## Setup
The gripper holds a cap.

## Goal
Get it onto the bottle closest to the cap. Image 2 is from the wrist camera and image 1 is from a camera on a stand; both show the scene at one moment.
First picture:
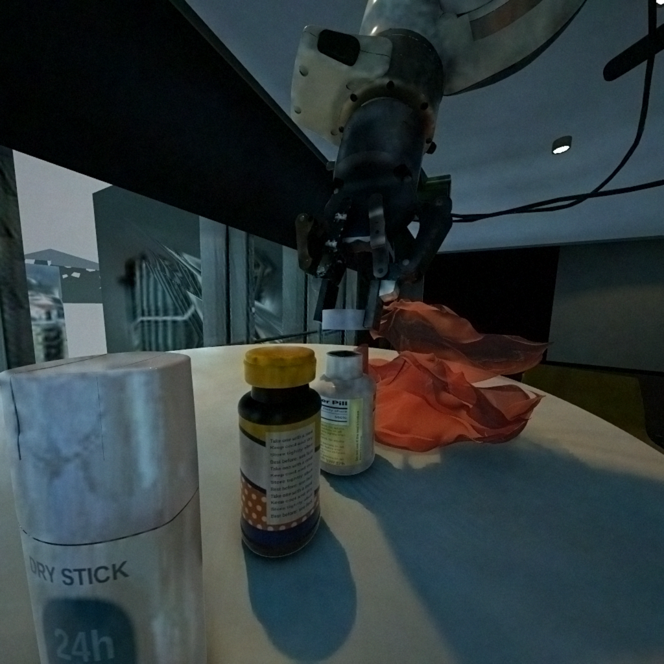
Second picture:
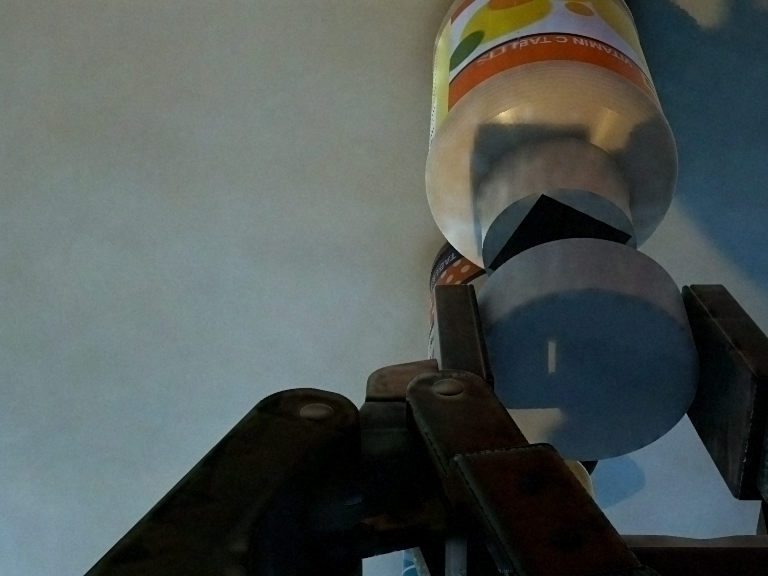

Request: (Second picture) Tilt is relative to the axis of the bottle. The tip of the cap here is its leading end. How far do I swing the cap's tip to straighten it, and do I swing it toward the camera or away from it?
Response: 4°, toward the camera
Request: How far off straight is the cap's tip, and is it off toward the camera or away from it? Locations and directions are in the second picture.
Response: 4°, away from the camera
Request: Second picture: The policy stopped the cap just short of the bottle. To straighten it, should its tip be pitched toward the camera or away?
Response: Its tip should be pitched toward the camera.
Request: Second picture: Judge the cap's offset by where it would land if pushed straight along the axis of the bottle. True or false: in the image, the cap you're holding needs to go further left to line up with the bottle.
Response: True
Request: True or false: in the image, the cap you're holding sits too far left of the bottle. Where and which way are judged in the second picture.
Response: False
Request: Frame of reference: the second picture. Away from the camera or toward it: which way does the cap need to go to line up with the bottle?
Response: toward
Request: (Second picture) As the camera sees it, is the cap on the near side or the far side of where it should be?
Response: the far side
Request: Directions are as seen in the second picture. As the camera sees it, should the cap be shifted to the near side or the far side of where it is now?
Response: the near side
